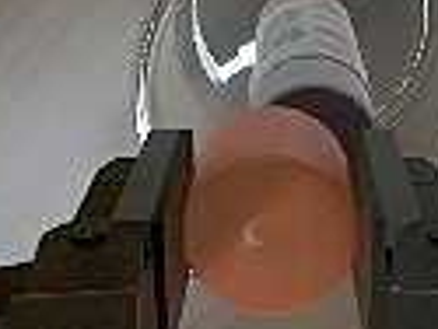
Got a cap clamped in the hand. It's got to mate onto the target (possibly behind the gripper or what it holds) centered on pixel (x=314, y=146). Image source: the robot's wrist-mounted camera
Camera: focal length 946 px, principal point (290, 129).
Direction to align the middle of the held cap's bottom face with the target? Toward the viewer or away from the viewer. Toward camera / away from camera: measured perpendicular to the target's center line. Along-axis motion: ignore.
Toward
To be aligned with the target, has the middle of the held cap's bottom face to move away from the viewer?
No
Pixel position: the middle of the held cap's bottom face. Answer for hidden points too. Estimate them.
(272, 179)
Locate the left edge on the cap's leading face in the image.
(195, 182)
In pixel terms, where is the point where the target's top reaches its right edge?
(381, 144)
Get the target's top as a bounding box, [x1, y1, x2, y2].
[247, 82, 381, 207]
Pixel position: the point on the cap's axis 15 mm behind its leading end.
(271, 214)
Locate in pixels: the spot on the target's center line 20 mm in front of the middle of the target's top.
(317, 186)
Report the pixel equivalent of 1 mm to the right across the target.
5.3
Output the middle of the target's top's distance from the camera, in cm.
17.7 cm
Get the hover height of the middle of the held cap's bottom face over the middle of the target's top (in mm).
11.6
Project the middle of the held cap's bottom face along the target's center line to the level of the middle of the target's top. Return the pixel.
(272, 156)
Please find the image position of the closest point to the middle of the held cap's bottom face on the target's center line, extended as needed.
(316, 168)
